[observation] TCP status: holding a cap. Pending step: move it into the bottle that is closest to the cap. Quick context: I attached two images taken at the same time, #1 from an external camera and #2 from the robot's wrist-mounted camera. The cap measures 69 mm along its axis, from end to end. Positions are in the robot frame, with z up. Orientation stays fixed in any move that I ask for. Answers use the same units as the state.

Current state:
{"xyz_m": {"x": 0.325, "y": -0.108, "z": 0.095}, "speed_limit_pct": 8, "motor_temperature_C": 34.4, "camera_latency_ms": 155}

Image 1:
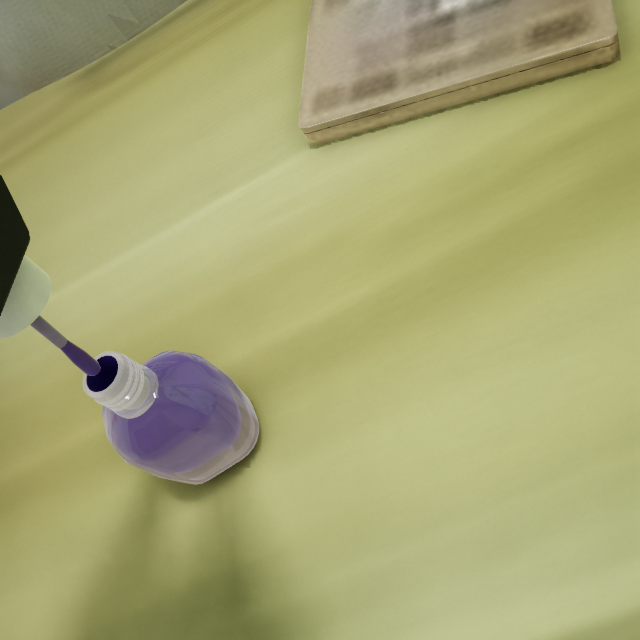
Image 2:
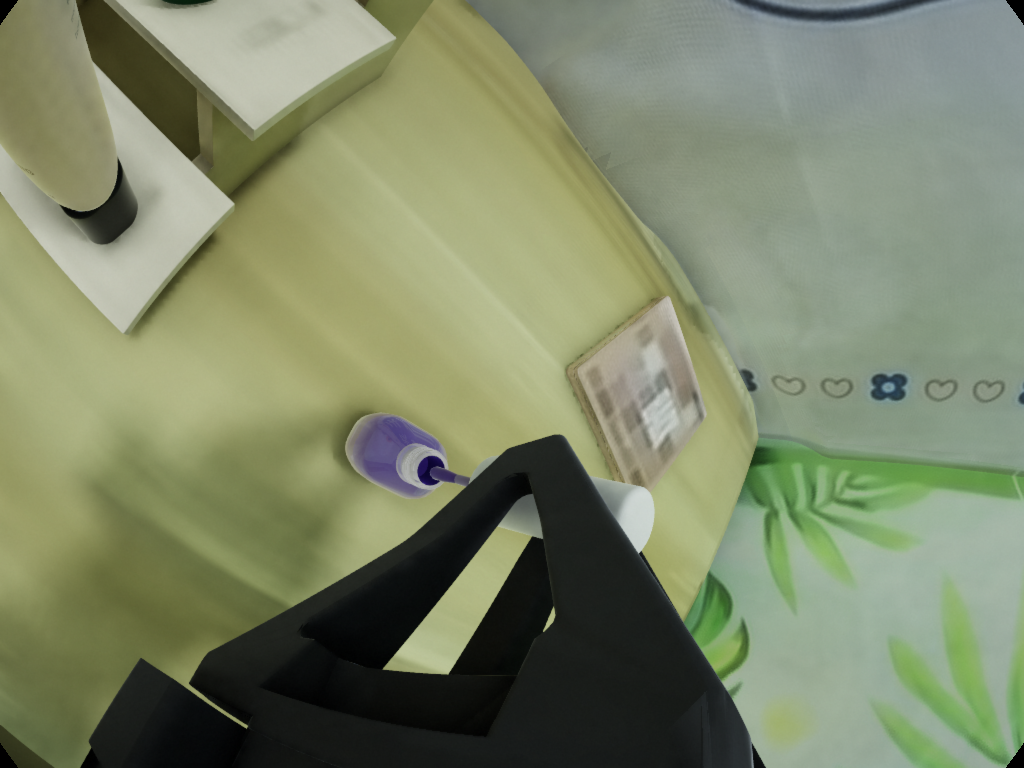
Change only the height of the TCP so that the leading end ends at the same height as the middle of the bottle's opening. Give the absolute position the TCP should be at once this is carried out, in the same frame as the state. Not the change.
{"x": 0.325, "y": -0.108, "z": 0.093}
